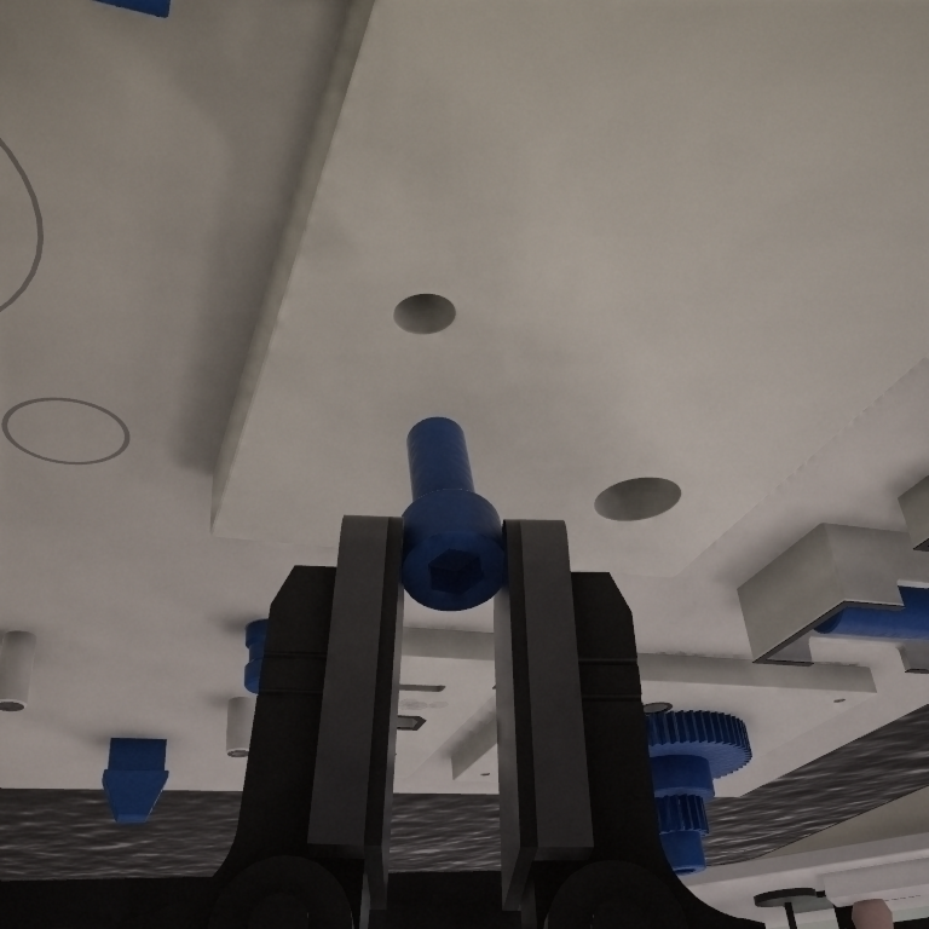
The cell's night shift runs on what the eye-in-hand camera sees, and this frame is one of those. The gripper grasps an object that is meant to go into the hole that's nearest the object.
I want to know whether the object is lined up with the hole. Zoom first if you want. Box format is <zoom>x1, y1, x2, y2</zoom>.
<zoom>70, 210, 560, 700</zoom>
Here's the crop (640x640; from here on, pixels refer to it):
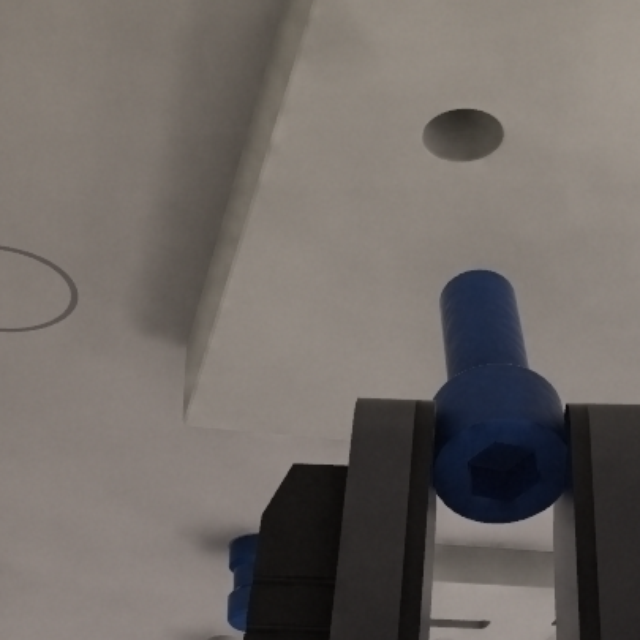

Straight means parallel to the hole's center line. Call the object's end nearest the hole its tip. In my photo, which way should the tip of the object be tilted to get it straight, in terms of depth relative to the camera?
Toward the camera

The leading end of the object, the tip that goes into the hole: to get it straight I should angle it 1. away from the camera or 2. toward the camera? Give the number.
2

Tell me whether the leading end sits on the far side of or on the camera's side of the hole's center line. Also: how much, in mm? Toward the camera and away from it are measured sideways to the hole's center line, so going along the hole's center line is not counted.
1.7 mm to the camera's side

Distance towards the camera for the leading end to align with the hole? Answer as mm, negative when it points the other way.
-1.7
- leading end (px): [477, 299]
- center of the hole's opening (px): [463, 137]
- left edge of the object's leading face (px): [439, 302]
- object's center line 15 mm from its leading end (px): [490, 389]
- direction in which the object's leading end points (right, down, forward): [-0.10, -0.58, 0.81]
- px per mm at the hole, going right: 9.0
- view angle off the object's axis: 34.5°

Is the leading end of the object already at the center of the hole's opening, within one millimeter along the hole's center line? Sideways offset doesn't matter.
no
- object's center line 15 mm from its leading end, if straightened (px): [487, 429]
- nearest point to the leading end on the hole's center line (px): [476, 308]
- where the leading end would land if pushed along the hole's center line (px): [464, 127]
